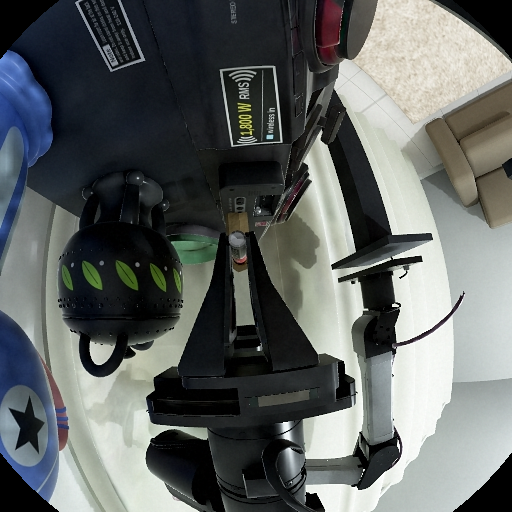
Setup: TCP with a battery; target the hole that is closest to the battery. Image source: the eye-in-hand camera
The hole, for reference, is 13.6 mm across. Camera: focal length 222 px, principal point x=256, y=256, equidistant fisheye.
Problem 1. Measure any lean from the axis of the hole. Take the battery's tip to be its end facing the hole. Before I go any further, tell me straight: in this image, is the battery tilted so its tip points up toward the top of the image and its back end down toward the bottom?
No
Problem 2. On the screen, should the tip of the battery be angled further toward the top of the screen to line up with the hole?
Yes
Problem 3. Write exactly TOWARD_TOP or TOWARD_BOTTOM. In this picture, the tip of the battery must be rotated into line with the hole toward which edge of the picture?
TOWARD_TOP
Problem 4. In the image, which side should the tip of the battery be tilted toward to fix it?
Left
